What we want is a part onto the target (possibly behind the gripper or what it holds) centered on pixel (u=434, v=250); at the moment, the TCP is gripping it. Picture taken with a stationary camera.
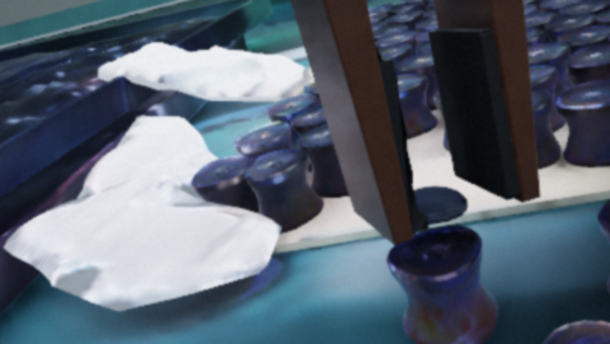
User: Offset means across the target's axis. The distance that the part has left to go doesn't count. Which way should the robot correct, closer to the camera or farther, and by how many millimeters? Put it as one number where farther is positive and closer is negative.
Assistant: -2.7 mm
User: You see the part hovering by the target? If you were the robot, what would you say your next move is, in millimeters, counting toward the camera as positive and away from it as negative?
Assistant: +2.7 mm
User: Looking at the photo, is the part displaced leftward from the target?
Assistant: No
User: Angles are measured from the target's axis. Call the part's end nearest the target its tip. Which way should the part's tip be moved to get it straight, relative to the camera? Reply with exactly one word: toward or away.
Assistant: away
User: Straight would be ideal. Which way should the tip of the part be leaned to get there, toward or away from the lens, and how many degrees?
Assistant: Away from the lens, 4°
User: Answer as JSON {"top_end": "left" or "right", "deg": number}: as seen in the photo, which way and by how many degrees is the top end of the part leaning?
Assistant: {"top_end": "right", "deg": 5}
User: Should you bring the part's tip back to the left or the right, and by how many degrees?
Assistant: The right, 5°
